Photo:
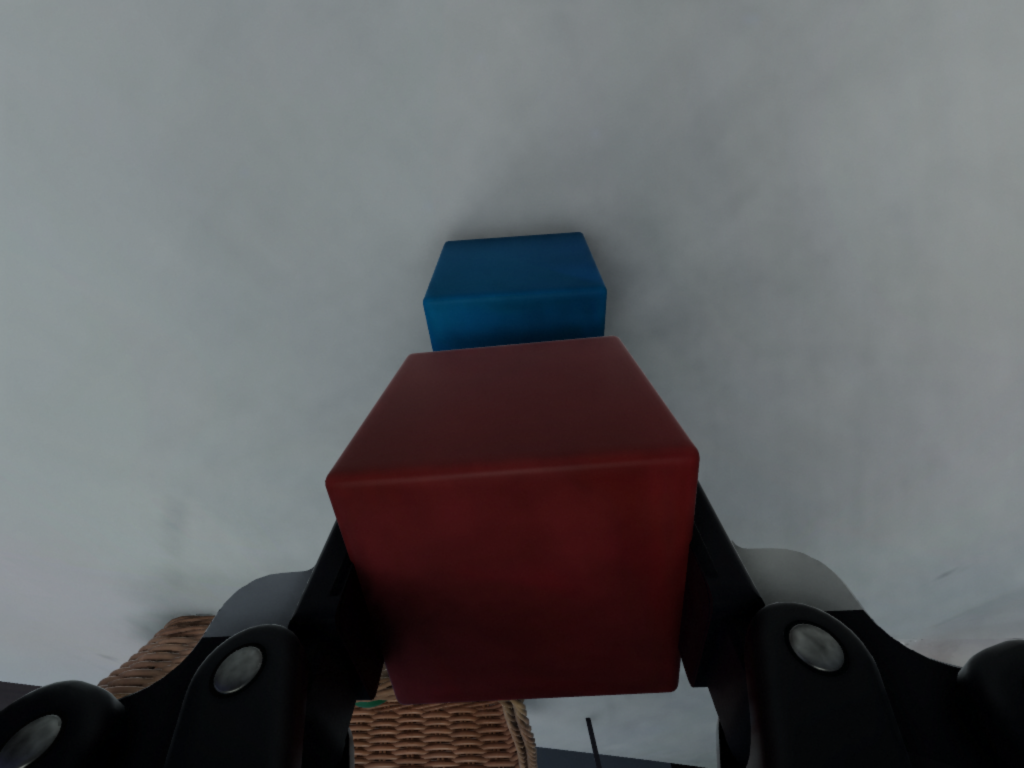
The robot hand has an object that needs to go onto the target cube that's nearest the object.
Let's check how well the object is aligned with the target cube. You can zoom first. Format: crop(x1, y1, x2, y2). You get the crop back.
crop(220, 228, 760, 768)
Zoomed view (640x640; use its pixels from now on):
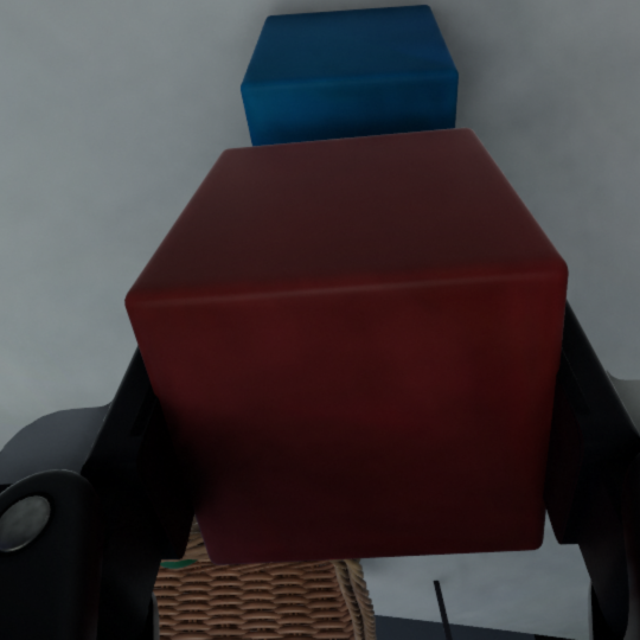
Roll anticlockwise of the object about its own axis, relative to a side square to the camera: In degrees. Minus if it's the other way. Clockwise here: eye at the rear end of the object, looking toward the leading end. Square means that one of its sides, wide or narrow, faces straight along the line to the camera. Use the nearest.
+4
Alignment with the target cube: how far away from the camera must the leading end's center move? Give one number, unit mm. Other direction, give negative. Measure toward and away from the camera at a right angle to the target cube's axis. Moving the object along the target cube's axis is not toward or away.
-2.3
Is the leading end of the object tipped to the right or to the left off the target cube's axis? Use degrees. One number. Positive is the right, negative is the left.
0
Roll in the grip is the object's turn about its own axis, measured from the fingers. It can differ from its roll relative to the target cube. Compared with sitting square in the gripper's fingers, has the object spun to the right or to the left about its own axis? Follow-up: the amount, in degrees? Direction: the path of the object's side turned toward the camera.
left, 1°
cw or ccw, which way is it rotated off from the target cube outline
ccw
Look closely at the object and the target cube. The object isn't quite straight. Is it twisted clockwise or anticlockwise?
anticlockwise
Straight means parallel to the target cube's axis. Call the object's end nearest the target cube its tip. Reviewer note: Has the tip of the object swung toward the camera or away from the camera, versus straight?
The tip has swung 13° away from the camera.
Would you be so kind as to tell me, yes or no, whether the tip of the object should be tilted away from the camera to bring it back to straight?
No
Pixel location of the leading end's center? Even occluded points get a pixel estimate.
[356, 244]
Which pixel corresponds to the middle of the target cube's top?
[354, 169]
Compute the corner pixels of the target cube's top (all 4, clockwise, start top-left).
[237, 85], [460, 71], [449, 237], [271, 246]
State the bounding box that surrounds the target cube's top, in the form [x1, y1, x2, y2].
[237, 71, 460, 246]
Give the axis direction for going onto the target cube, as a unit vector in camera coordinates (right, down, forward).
[0.00, -0.60, 0.80]
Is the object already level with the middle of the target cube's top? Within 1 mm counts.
no
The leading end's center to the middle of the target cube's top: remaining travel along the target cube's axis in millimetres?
24.9 mm
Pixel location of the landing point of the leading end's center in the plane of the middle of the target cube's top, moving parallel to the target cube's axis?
[354, 177]
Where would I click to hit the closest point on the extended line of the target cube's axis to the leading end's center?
[356, 236]
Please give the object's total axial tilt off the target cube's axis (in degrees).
13°
